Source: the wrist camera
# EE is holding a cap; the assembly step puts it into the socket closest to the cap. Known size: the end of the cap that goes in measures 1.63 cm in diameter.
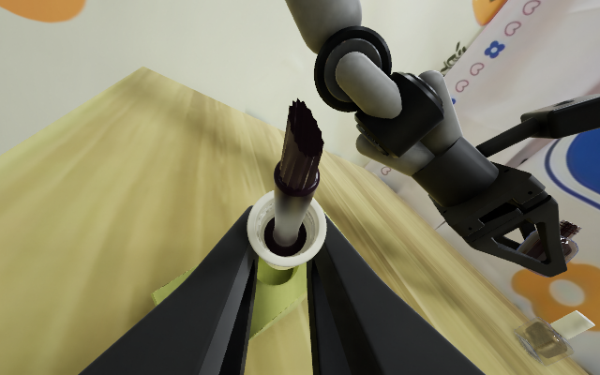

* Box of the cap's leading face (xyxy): [261, 227, 302, 270]
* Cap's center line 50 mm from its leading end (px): (290, 212)
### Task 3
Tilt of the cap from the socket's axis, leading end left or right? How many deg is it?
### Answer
Right, 3°
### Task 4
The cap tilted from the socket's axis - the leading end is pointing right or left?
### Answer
Right
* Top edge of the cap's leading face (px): (283, 227)
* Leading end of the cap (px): (282, 248)
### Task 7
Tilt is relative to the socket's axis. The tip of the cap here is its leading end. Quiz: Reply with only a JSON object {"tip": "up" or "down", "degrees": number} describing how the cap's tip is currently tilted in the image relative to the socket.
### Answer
{"tip": "up", "degrees": 6}
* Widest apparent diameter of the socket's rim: 52 px
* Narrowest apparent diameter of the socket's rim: 49 px
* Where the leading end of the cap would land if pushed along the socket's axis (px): (280, 252)
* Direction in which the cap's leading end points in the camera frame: [-0.10, 0.38, 0.92]
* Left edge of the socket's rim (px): (250, 257)
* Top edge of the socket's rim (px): (276, 234)
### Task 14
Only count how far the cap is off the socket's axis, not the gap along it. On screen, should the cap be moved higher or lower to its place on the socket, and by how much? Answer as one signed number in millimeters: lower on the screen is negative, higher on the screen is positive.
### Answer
-2.4 mm
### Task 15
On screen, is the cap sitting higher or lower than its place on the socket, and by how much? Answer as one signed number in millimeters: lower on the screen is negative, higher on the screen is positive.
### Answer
+2.4 mm
